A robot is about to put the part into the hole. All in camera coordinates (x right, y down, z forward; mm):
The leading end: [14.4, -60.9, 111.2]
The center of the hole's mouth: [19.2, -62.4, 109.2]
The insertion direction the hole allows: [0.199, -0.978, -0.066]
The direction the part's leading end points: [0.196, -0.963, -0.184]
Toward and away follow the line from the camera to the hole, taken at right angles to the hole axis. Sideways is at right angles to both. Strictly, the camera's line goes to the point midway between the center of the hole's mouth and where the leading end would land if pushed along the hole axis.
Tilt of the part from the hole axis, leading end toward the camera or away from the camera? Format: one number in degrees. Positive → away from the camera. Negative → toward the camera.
-7
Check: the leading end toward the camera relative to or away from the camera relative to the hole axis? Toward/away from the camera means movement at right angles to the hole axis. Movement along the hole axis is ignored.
away
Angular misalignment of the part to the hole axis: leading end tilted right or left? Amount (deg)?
0°
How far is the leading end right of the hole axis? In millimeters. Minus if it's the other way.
-4.4
